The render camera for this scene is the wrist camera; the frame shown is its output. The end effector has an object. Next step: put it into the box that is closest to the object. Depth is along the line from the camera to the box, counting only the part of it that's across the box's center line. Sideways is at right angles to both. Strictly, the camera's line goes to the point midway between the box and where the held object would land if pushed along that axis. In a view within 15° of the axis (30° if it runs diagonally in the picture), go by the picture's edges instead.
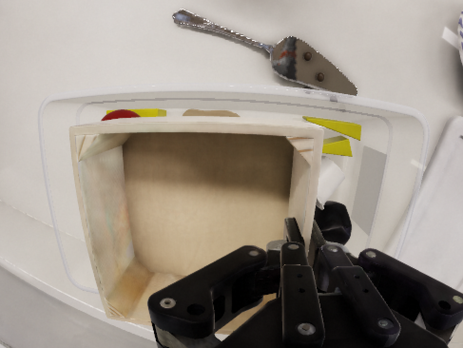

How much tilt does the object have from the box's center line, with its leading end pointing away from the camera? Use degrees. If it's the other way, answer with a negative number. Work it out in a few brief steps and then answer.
Leading end at [205, 206]
50 mm back along its center line: [192, 237]
If it were straight, that would be at [190, 237]
The difference has a component of 0.9 px towards the camera
At about 1.45 px/mm, that's 0.9 / 1.45 = 0.6 mm
Its rear end leans asin(0.6 / 50) = 1° that way, so its leading end points away from the camera
Answer: 1
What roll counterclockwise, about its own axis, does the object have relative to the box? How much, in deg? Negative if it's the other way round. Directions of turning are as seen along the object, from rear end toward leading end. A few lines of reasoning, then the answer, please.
Across its leading end, its midline runs from [125, 202] to [293, 210]
Matched to the box, that would run from [125, 200] to [293, 212]
So it's rolled about 1° counterclockwise
Answer: 1
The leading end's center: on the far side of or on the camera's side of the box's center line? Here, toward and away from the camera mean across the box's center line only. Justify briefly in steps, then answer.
Leading end at [205, 206], box at [214, 217]
Gap along the axis ≈ 7.1 mm
Pushed straight in, it lands at [207, 202]
Its miss has a component of 11.0 px towards the camera
Scale that way ≈ 1.17 px/mm
Offset = 11.0 / 1.17 = 9.4 mm
Answer: Camera's side
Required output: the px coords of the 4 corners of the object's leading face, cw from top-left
[118, 118], [302, 121], [284, 282], [135, 271]
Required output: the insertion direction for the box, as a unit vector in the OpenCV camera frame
[0.07, -0.38, 0.92]
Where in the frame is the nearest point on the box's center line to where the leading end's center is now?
[213, 221]
